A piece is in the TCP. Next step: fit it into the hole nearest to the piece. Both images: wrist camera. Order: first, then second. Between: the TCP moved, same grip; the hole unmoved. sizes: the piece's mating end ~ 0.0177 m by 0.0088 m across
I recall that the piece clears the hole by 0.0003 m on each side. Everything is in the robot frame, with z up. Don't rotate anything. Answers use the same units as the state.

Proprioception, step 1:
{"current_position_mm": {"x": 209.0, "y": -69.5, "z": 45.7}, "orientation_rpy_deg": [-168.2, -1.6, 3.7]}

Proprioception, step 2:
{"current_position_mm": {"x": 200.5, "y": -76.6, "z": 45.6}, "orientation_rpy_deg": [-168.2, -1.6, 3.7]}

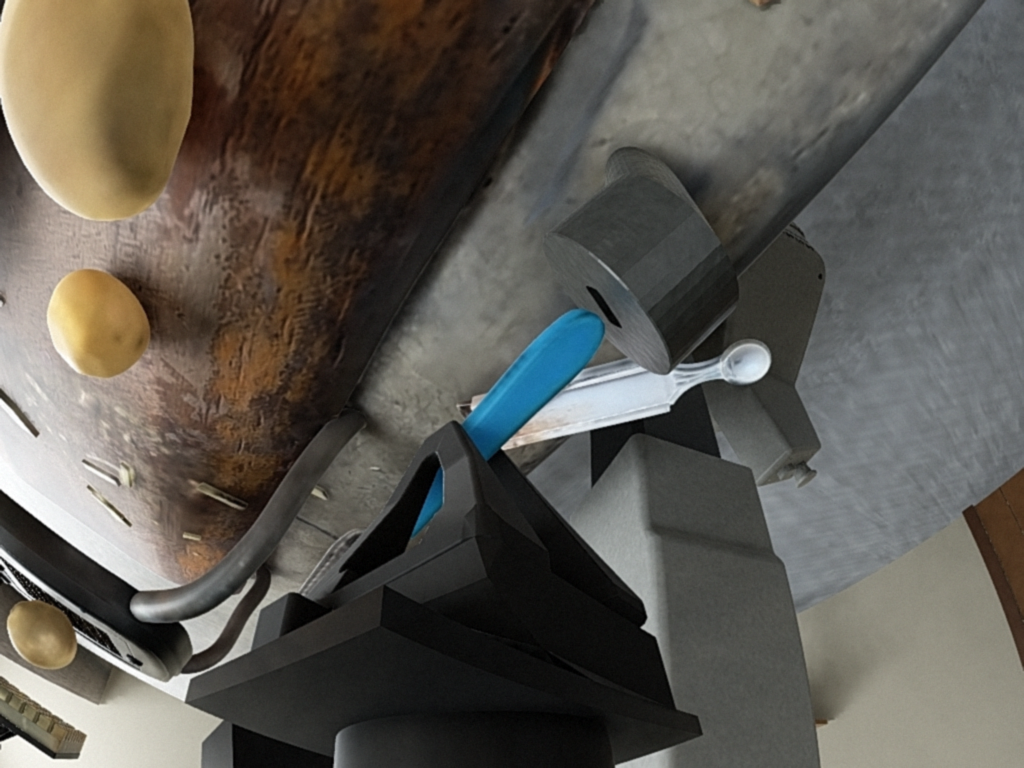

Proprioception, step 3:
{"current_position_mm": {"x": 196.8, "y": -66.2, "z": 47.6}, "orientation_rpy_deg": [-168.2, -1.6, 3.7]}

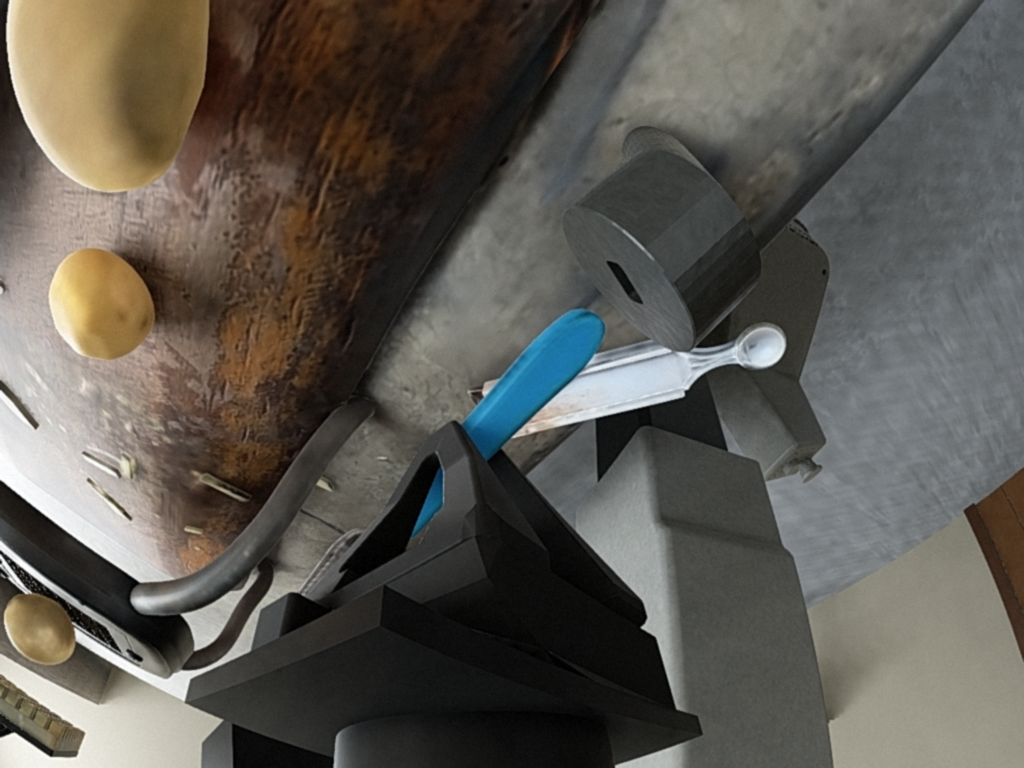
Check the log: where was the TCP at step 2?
{"x": 200.5, "y": -76.6, "z": 45.6}

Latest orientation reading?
[-168.2, -1.6, 3.7]
